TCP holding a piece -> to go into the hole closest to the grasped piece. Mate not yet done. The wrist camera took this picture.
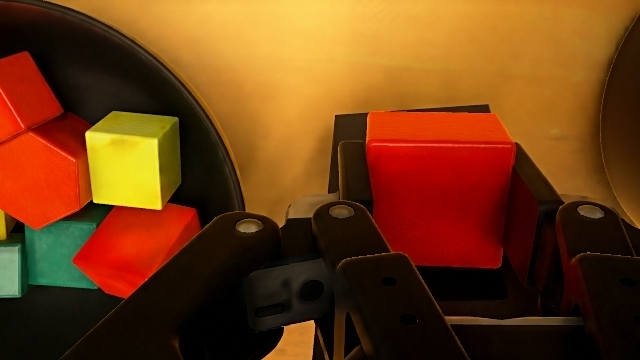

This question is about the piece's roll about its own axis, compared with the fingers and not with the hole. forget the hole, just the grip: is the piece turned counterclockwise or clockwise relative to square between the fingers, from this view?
clockwise
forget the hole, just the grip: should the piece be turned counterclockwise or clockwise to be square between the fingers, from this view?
counterclockwise
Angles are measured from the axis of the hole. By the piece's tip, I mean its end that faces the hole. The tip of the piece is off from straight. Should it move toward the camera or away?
away
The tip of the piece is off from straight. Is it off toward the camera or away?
toward
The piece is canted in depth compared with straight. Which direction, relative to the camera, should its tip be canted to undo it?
Away from the camera
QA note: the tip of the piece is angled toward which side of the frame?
Left
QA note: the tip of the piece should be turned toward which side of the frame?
Right
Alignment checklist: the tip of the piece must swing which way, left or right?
right
